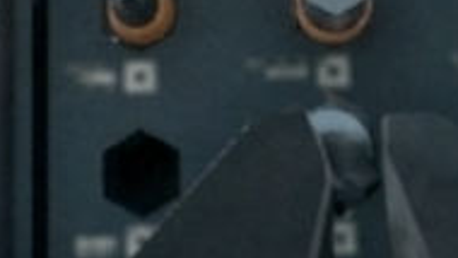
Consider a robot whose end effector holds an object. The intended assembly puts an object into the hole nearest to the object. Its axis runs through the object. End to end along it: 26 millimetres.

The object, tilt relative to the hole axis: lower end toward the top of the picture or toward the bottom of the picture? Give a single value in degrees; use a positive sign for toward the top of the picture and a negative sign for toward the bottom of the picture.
12
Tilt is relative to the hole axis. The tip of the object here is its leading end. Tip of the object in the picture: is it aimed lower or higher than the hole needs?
higher
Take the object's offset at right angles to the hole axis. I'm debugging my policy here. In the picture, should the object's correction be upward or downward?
Downward
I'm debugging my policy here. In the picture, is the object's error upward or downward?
Upward
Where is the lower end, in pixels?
[321, 130]
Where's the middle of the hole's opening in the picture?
[339, 168]
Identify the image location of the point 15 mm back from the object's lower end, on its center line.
[336, 163]
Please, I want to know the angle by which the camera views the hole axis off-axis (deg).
2 deg
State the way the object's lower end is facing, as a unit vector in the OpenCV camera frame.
[0.02, -0.04, 1.00]
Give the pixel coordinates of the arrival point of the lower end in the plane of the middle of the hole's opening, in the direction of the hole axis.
[320, 138]
